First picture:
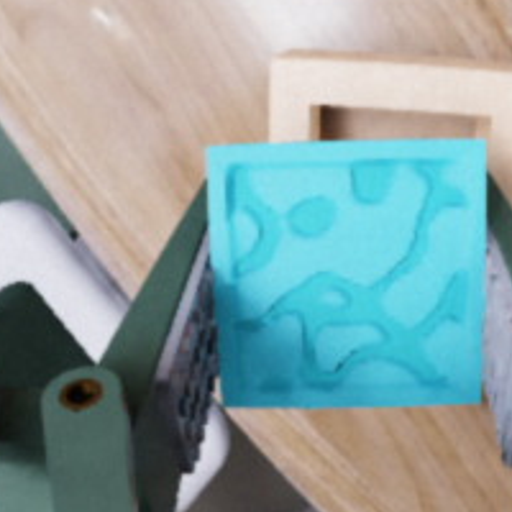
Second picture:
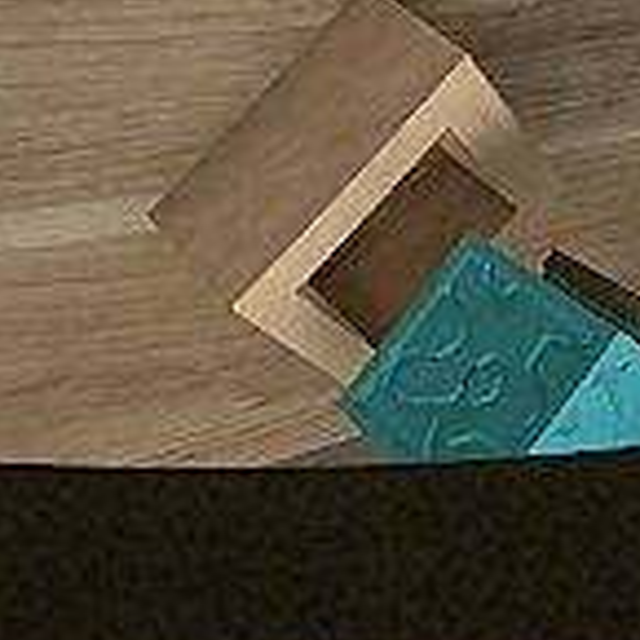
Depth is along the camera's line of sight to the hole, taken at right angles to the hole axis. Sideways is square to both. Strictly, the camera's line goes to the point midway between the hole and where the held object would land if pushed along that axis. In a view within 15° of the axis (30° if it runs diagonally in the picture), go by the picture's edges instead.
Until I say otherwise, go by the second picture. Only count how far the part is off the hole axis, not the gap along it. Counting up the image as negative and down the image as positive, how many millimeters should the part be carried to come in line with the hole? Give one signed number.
-11.8 mm
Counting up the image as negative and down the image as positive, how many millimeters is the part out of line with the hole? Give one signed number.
+11.8 mm
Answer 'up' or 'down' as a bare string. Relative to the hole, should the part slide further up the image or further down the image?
up
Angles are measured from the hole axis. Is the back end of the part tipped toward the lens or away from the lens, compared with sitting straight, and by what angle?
Toward the lens, 12°
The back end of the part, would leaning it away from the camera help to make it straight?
Yes
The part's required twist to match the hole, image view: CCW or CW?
CW
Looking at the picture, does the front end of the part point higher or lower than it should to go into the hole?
lower
